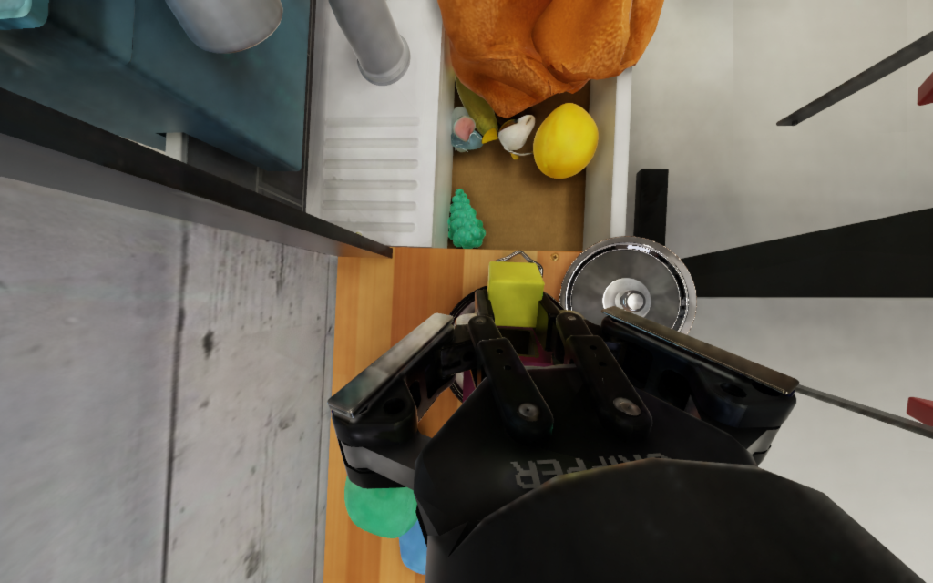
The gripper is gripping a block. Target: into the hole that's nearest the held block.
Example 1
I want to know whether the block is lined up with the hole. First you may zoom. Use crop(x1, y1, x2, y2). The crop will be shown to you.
crop(430, 260, 570, 400)
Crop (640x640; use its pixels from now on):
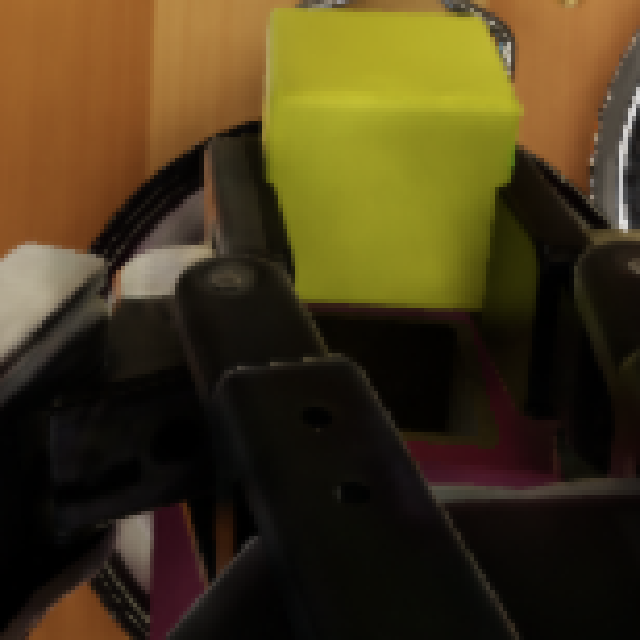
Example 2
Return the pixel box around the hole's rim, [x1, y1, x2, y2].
[216, 309, 481, 437]
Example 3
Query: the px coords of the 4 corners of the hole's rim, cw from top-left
(235, 309), (455, 326), (481, 437), (216, 415)
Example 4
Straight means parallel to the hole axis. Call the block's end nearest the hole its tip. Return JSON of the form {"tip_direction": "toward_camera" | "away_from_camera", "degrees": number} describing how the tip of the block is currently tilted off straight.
{"tip_direction": "away_from_camera", "degrees": 10}
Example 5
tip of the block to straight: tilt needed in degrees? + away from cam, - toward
-10°
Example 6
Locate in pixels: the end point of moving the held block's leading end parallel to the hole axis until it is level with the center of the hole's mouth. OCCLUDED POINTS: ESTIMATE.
(358, 344)
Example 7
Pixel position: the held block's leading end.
(365, 248)
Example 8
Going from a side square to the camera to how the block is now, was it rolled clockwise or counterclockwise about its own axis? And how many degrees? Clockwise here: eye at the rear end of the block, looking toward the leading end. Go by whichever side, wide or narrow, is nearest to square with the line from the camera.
7 deg counterclockwise
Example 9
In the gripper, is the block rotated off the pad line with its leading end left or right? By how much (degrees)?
2 deg left
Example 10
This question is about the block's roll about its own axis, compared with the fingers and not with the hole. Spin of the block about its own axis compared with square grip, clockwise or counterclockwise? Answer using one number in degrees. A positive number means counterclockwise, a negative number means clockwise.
-6
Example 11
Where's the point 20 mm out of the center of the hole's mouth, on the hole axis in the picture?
(355, 226)
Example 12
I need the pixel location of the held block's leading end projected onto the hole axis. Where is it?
(352, 268)
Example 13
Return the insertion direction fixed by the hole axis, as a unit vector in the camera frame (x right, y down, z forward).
[-0.02, 0.96, 0.28]
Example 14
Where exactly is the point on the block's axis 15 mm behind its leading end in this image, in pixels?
(375, 150)
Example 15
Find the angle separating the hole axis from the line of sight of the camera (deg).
64
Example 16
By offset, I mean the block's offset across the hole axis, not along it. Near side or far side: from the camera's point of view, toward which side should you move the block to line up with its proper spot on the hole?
Near side
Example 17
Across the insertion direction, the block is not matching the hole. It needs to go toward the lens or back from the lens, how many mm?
Toward the lens, 7.6 mm.
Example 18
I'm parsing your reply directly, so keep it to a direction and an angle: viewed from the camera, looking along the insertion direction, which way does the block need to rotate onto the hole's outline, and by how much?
clockwise 3°
